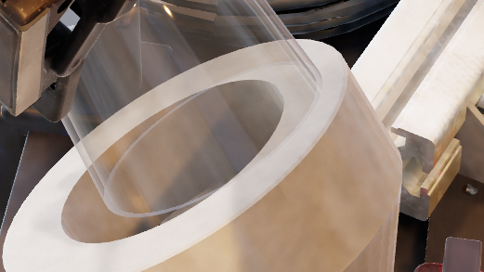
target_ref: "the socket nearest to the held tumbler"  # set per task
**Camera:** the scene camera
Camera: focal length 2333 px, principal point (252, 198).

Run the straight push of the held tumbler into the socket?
No. Shift the held tumbler 14.2 mm left and 11.8 mm away from the camera. Then guide it straight in.
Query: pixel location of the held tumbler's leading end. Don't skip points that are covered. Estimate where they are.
(211, 137)
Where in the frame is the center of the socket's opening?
(171, 159)
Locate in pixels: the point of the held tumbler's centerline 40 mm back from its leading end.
(145, 32)
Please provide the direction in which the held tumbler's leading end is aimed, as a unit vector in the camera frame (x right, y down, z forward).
[0.49, 0.77, 0.40]
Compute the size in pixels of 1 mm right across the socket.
3.2
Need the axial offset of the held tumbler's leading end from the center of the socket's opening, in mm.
3.7 mm
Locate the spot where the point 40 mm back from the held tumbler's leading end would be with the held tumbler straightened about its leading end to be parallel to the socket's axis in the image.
(145, 33)
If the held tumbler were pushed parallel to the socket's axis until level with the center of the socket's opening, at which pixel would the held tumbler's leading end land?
(217, 146)
